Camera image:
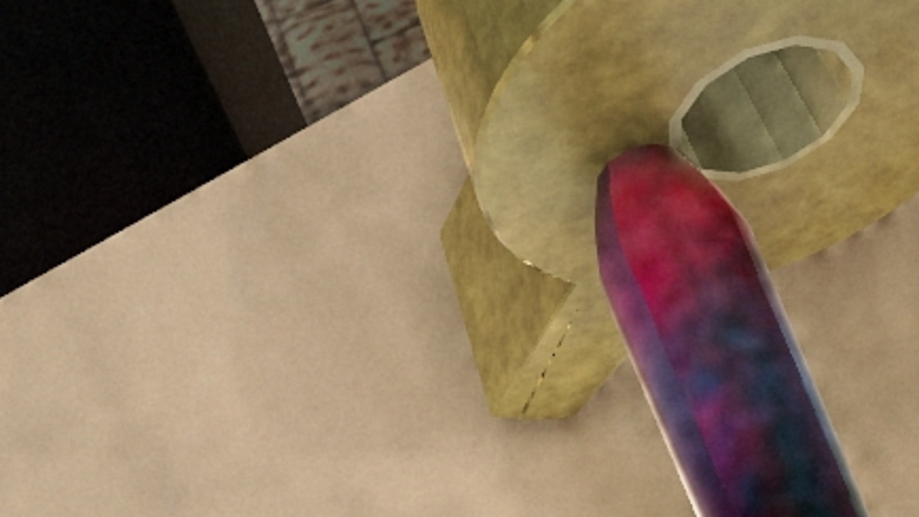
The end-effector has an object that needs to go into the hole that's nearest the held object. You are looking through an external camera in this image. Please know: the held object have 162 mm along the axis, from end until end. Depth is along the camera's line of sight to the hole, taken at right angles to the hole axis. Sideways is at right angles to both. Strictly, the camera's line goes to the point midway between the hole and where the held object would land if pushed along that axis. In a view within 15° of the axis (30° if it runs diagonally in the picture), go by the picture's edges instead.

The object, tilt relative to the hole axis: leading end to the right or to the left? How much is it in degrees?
0.6° right
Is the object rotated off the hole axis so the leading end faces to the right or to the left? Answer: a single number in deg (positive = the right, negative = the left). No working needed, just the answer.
+0.6
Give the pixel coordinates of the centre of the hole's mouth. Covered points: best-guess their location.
(766, 111)
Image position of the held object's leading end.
(639, 173)
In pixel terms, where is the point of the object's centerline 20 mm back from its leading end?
(706, 332)
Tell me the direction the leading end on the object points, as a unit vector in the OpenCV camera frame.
[-0.26, -0.65, 0.71]
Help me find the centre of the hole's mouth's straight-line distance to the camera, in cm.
15.2 cm
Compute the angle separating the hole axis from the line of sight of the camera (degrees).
55.5
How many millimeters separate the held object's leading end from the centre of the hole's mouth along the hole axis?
1.1 mm
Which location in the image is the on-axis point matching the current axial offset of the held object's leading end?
(770, 118)
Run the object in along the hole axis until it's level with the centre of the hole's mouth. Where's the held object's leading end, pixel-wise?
(636, 165)
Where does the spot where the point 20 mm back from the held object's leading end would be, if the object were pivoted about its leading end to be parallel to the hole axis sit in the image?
(708, 330)
